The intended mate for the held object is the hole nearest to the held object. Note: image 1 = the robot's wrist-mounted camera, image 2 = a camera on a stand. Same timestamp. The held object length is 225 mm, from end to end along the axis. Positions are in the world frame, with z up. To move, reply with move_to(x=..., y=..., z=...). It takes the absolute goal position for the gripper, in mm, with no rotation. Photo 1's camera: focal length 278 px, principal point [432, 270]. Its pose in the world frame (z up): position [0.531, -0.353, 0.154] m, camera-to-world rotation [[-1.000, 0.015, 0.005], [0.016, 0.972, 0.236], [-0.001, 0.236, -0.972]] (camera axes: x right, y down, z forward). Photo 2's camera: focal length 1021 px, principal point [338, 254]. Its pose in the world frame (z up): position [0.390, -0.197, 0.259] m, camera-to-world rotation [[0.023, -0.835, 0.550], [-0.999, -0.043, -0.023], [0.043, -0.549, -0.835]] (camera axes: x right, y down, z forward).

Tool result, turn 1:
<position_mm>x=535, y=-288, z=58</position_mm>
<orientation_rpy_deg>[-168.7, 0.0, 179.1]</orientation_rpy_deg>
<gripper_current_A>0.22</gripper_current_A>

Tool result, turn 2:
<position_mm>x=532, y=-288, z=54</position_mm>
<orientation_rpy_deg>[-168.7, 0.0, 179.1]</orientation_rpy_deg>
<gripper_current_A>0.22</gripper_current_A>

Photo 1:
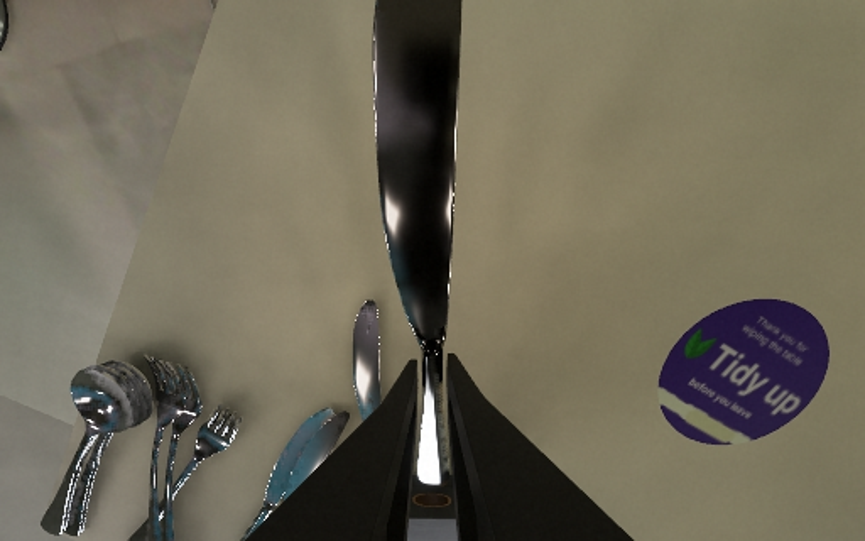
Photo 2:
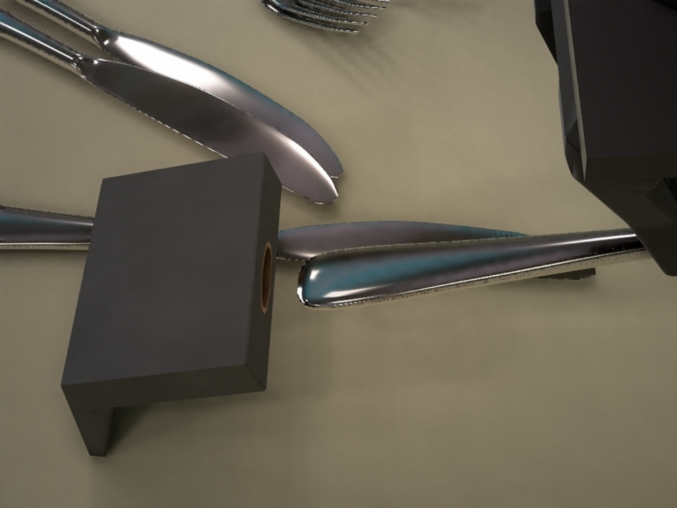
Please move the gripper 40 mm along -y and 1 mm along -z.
move_to(x=532, y=-328, z=53)
